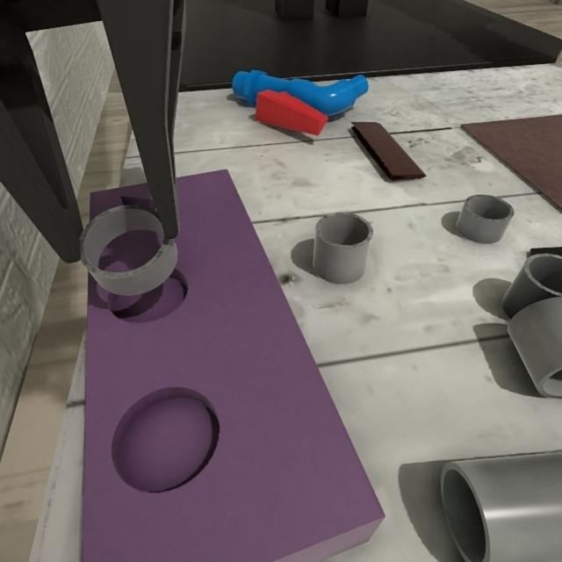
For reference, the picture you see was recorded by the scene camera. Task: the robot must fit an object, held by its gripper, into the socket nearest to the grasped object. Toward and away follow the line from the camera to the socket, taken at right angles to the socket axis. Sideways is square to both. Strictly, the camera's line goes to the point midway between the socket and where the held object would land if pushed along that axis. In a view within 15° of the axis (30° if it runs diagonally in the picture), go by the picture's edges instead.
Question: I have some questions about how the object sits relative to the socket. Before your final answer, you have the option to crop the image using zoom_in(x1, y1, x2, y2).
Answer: zoom_in(70, 190, 250, 370)
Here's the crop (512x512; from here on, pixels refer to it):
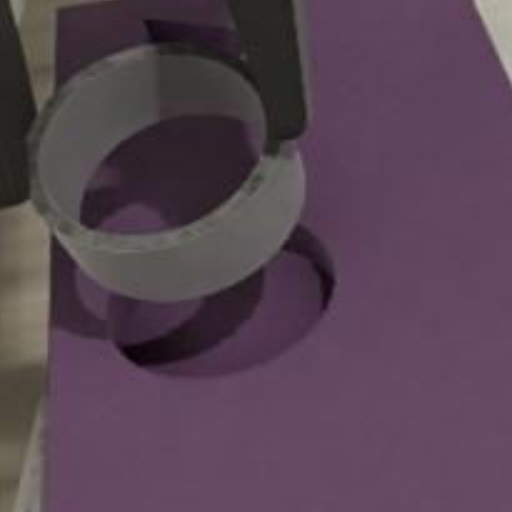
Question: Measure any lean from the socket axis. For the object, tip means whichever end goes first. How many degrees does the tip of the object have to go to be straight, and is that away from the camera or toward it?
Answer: 13°, toward the camera
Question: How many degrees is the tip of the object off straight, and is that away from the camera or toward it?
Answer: 13°, away from the camera
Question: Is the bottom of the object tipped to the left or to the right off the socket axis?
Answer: Right
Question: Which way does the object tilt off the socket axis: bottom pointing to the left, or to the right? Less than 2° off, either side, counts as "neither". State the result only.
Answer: Right
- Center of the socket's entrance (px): (222, 290)
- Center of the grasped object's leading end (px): (185, 196)
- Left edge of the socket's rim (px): (107, 329)
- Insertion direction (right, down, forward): [0.01, 0.70, 0.72]
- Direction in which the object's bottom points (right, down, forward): [-0.01, 0.50, 0.87]
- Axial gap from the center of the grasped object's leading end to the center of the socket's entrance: 16.1 mm
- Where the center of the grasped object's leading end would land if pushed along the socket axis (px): (221, 290)
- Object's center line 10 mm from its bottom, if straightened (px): (160, 128)
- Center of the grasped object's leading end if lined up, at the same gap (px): (186, 196)
